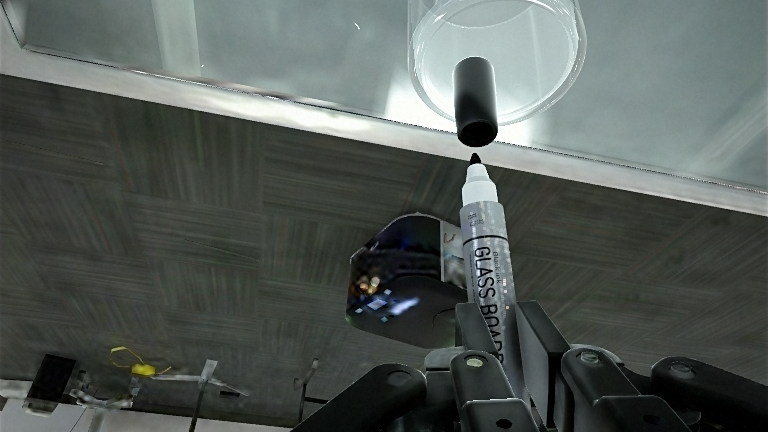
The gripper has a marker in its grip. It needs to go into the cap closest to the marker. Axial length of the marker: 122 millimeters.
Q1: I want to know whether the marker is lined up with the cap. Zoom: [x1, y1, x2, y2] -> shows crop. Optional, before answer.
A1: [410, 100, 530, 220]
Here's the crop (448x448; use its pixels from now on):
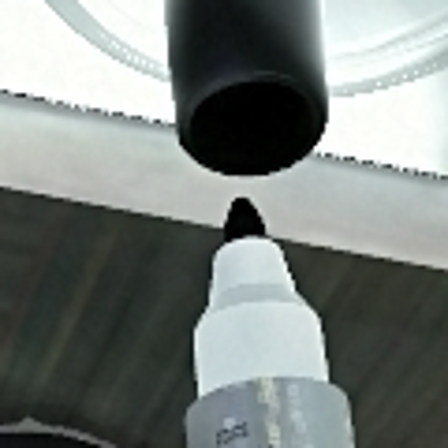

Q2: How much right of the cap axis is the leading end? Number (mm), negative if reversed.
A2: -2

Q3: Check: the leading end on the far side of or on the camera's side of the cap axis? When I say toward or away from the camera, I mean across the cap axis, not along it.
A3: camera's side

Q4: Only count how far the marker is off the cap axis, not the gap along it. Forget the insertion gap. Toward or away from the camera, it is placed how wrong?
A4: Too much toward the camera

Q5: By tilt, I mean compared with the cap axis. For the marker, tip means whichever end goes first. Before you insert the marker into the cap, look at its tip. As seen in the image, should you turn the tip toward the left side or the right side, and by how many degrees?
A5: The right side, 2.4 degrees

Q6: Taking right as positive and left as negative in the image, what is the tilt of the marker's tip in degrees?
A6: -2.4°

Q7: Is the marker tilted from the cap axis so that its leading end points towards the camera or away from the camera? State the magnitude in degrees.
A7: 11.3 degrees towards

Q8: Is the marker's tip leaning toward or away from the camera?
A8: It's leaning toward the camera.
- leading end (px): [240, 199]
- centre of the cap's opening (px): [251, 127]
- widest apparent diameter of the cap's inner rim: 128 px
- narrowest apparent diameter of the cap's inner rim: 89 px
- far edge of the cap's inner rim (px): [254, 170]
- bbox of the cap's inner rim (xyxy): [188, 80, 315, 171]
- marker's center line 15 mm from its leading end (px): [256, 328]
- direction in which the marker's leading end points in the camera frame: [-0.03, -0.91, 0.42]
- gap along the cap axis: 12 mm
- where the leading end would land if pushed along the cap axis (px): [235, 118]
